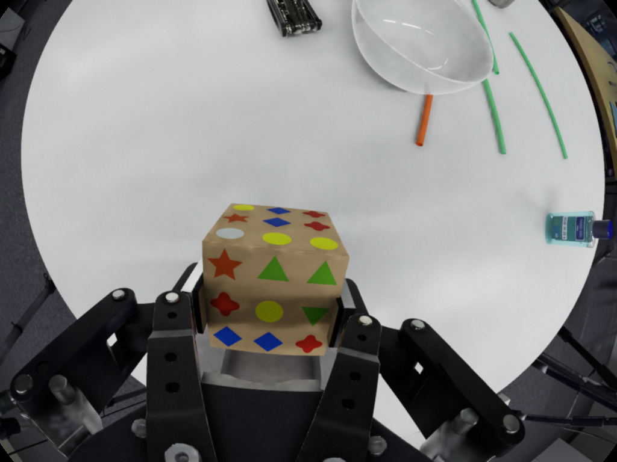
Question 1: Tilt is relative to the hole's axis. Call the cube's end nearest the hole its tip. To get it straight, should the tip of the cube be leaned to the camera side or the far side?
Lean it 5° to the far side.
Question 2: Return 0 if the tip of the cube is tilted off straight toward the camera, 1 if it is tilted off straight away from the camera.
0
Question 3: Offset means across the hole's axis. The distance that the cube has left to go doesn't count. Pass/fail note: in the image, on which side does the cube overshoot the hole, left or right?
Left
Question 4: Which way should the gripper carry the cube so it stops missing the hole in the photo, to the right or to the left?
It should carry it to the right.
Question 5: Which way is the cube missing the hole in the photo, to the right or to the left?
It's missing it to the left.
